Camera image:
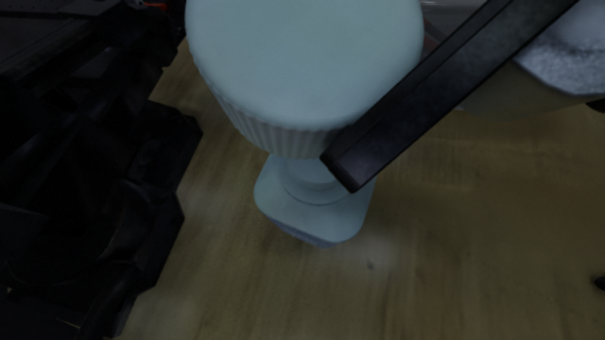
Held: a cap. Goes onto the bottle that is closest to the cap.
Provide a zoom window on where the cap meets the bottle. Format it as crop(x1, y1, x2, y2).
crop(150, 0, 430, 280)
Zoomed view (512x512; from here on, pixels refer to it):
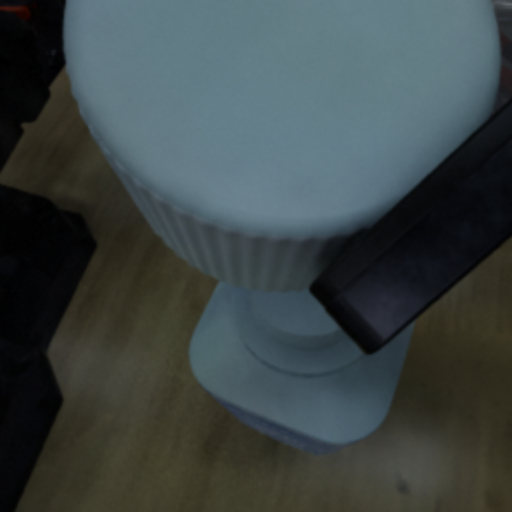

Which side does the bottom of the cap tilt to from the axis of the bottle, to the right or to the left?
left

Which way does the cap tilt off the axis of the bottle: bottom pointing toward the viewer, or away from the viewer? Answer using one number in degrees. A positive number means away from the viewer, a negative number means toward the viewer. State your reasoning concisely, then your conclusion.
If it were straight, the cap would be seen about 46° from end-on
It's seen about 32° from end-on
Its tail end leans 46 - 32 = 14° toward the viewer, so its bottom points away from the viewer
Answer: 14

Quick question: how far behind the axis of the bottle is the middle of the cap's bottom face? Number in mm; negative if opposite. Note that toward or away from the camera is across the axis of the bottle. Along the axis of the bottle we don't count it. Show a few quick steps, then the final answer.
Bottom at (276,152), bottle at (308,276)
Gap along the axis ≈ 33.8 mm
Pushed straight on, it lands at (284,269)
Its miss has a component of 6.5 px away from the viewer
Scale that way ≈ 3.97 px/mm
Offset = 6.5 / 3.97 = 1.6 mm
Answer: 1.6
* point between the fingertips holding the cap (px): (195,170)
